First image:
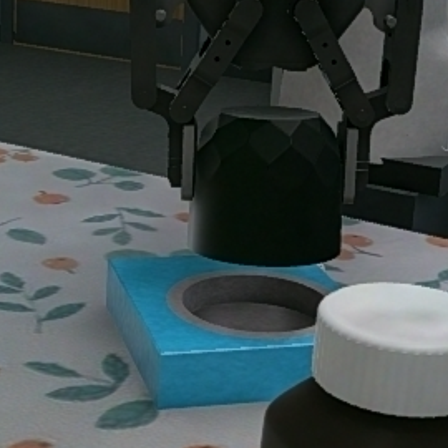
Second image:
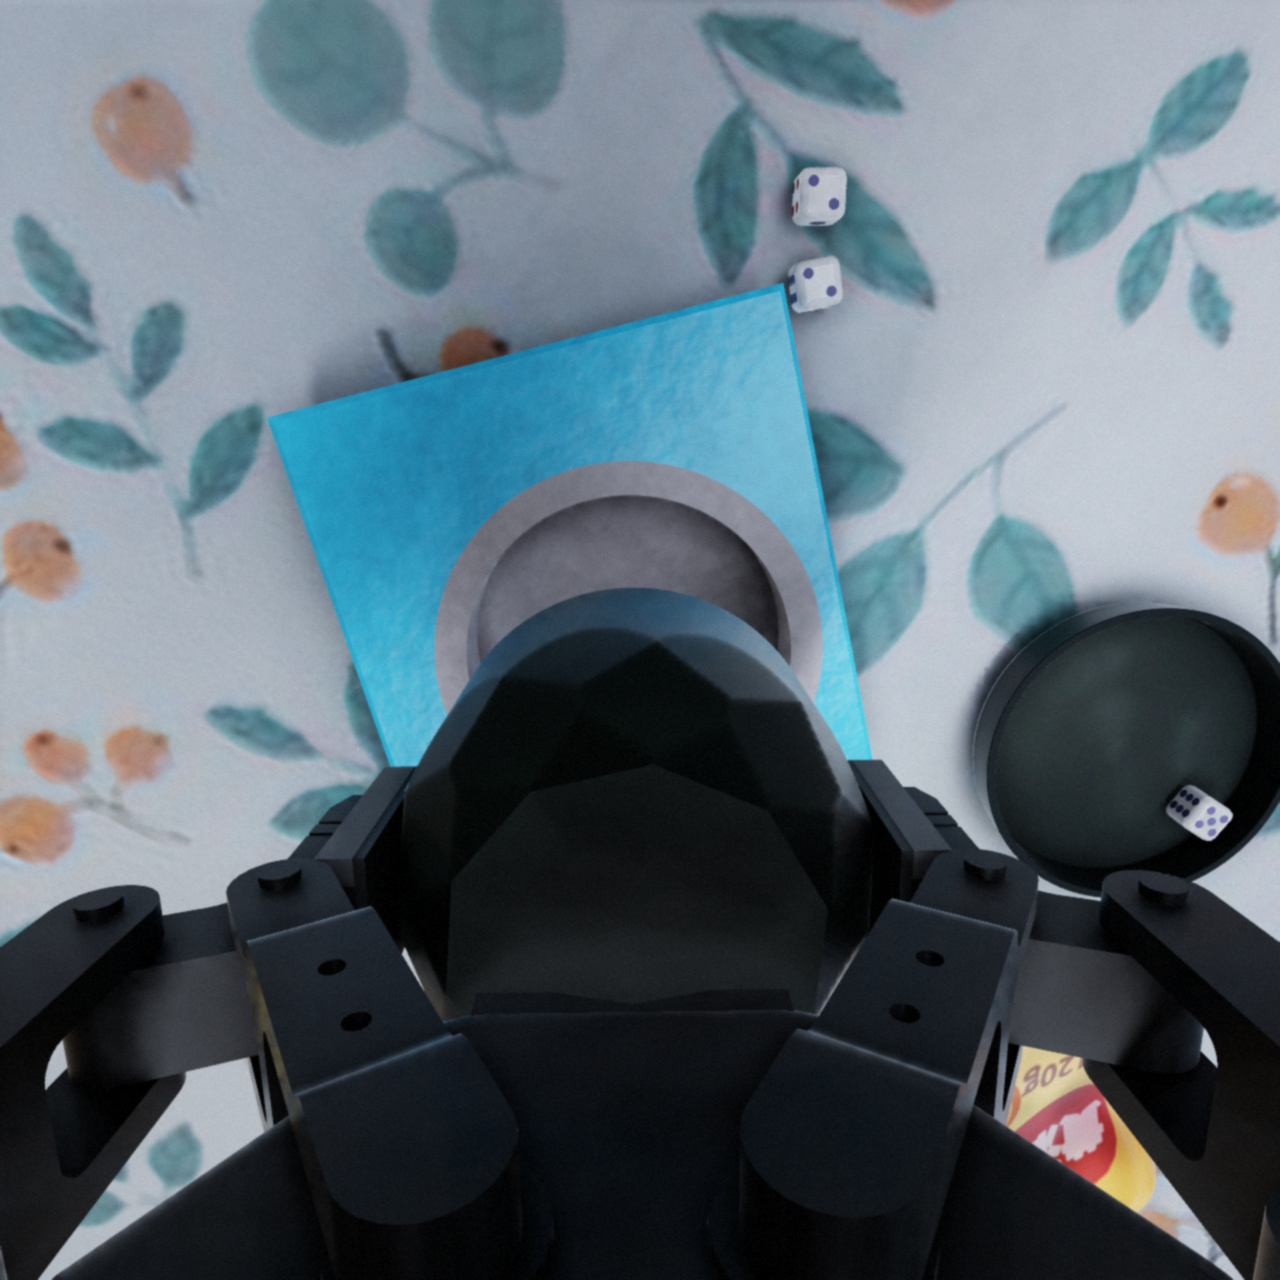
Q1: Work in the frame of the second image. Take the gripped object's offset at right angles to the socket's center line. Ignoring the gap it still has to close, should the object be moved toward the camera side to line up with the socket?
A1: Yes

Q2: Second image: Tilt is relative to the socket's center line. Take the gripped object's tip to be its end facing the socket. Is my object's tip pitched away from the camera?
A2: Yes.

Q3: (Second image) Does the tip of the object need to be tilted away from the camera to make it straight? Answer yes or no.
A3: no
